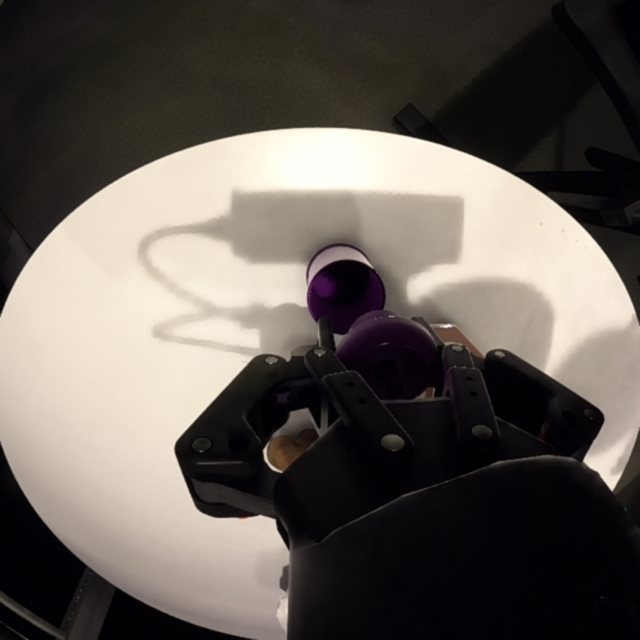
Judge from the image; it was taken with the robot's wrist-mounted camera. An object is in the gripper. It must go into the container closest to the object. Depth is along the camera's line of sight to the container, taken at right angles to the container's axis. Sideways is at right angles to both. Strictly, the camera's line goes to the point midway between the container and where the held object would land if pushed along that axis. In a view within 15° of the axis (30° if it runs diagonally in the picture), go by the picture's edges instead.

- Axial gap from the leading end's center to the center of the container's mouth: 26.3 mm
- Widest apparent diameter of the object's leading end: 60 px
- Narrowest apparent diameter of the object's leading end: 48 px

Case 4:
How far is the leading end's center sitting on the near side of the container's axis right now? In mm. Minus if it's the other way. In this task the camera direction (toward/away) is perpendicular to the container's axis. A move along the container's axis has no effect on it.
-14.3
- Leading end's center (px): [378, 335]
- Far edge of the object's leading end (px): [385, 357]
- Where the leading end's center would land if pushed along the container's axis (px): [370, 316]
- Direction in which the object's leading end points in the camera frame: [-0.02, -0.55, 0.83]
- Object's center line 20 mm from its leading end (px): [385, 363]
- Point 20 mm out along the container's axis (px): [350, 311]
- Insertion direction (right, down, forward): [-0.01, -0.36, 0.93]
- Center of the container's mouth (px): [346, 298]

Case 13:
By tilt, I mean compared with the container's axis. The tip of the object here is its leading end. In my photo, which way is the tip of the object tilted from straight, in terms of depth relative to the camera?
Toward the camera

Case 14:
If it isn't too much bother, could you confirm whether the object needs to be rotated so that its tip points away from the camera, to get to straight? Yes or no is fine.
Yes
